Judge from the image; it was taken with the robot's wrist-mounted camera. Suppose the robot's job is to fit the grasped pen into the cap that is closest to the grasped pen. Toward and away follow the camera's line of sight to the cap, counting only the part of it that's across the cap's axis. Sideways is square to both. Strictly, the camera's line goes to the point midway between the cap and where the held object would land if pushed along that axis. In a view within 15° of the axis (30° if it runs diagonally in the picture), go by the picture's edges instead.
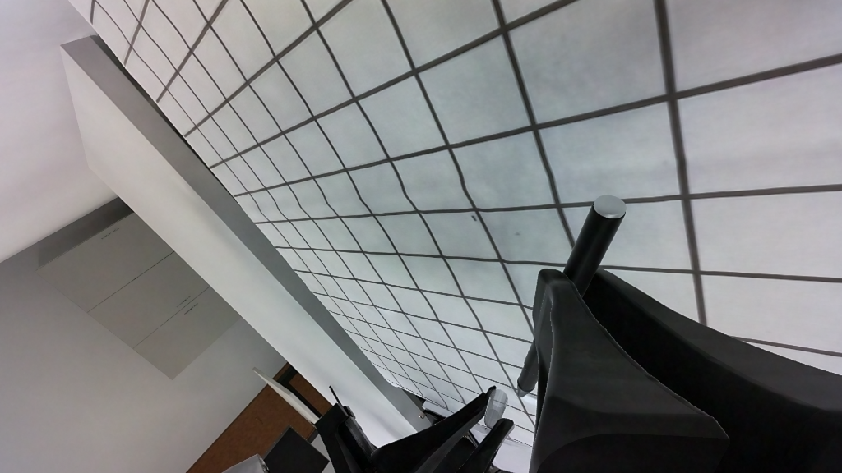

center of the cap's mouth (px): (499, 398)
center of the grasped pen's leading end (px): (520, 394)
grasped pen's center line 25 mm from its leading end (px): (529, 375)
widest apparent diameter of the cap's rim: 18 px
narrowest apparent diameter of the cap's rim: 16 px
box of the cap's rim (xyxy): [490, 389, 507, 407]
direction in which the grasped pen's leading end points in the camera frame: [0.04, 0.68, 0.73]
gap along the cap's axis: 7 mm
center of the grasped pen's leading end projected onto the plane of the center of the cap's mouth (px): (518, 398)

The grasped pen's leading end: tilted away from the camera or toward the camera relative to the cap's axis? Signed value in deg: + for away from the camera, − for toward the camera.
-1

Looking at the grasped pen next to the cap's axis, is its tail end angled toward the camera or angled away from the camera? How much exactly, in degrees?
1° away

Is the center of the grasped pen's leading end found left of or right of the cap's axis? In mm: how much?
9 mm right

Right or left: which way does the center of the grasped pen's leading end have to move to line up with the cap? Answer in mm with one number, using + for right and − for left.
-9
